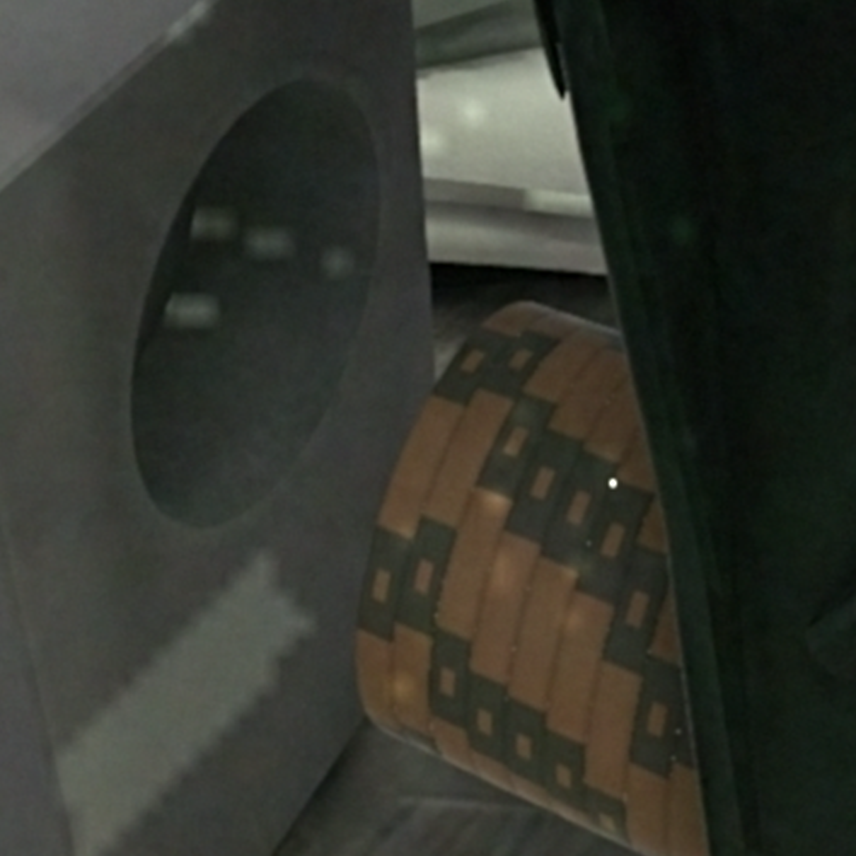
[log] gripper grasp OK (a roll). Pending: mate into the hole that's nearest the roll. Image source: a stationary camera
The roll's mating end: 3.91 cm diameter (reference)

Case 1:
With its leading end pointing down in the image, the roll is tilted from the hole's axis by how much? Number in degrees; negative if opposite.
-1

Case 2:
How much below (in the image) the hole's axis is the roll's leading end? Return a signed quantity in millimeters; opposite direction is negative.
11.7

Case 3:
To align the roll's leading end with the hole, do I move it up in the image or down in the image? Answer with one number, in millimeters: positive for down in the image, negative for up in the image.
-11.7

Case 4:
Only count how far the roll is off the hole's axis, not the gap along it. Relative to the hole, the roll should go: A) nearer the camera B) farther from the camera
A

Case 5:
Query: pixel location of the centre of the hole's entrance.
(266, 303)

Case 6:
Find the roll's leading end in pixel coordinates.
(466, 514)

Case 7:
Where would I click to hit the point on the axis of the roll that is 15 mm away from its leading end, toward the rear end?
(625, 578)

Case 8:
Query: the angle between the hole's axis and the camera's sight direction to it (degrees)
63°

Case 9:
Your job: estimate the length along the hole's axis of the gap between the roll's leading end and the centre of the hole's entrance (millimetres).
22.0 mm

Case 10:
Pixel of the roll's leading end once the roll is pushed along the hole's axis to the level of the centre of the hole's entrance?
(256, 434)

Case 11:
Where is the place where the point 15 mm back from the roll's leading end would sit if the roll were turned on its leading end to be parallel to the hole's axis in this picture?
(626, 575)

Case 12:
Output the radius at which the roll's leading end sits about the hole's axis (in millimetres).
13.6 mm
